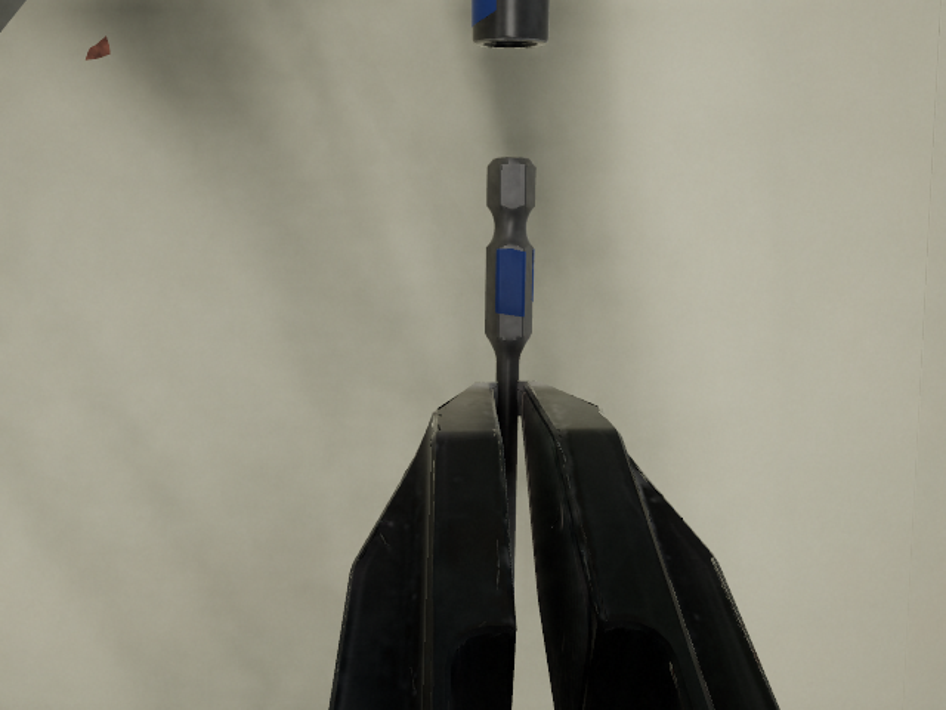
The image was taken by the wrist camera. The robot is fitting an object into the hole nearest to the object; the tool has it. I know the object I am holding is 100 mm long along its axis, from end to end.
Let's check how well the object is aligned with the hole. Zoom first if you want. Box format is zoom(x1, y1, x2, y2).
zoom(260, 20, 700, 460)
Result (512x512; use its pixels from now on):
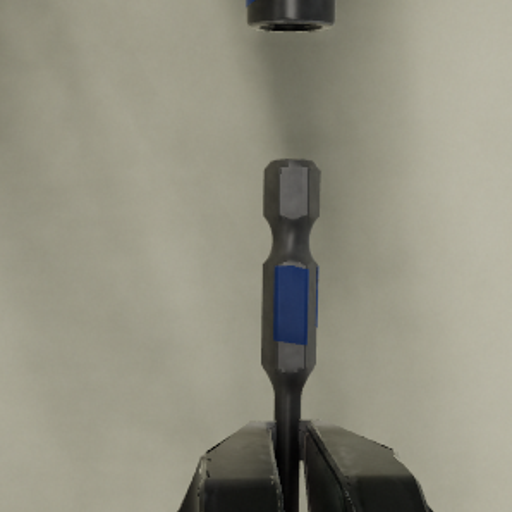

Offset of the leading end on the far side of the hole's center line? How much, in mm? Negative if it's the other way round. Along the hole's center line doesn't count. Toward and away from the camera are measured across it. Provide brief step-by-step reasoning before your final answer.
Leading end at (292, 161), hole at (290, 27)
Gap along the axis ≈ 14.9 mm
Pushed straight in, it lands at (294, 30)
Its miss has a component of 2.7 px further from the camera
Scale that way ≈ 0.99 px/mm
Offset = 2.7 / 0.99 = 2.7 mm
Answer: +2.7

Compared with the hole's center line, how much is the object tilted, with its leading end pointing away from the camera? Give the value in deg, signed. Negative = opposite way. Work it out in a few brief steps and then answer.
Leading end at (292, 161)
30 mm back along its center line: (287, 399)
If it were straight, that would be at (288, 391)
The difference has a component of 10.5 px nearer to the camera
At about 2.35 px/mm, that's 10.5 / 2.35 = 4.5 mm
Its back end leans asin(4.5 / 30) = 9° that way, so its leading end points further from the camera
Answer: +9

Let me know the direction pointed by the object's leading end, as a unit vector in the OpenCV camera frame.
[0.01, -0.99, -0.16]

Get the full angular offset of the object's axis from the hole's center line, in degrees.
9°
